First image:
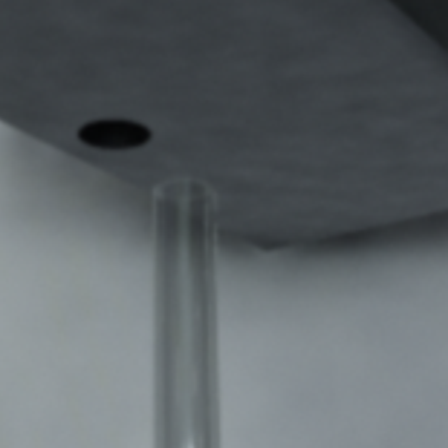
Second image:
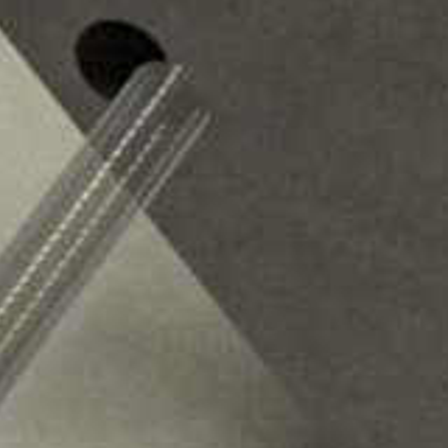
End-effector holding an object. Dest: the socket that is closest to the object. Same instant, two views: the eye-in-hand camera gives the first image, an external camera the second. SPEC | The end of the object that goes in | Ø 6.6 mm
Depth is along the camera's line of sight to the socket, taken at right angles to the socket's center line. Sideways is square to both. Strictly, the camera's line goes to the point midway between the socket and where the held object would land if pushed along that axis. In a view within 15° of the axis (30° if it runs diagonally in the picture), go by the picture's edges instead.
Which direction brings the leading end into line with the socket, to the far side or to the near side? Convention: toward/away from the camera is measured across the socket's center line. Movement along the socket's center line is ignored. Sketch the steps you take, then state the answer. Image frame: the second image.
The second image: leading end at (170, 98), socket at (123, 64)
The first image: leading end at (183, 189), socket at (114, 134)
Let g be the gap along the axis, d the offset away from the second image's camera, and s the offset to the right in the second image
s ≈ 4.5 mm
In the second image it looks -0.1 mm out along the axis: 0.65 g + 0.76 d - 0.01 s = -0.1
In the first image it looks 5.8 mm out along the axis: 0.91 g + 0.34 d + 0.22 s = 5.8
Solving: g = 7.8 mm, d = -6.7 mm
Answer: Far side
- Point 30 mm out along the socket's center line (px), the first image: (108, 401)
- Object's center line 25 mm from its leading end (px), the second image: (39, 276)
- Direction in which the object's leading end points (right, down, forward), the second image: [0.27, -0.55, 0.79]
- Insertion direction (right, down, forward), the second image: [0.29, -0.55, 0.79]
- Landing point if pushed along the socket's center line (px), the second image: (210, 46)
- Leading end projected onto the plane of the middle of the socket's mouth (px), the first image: (183, 123)
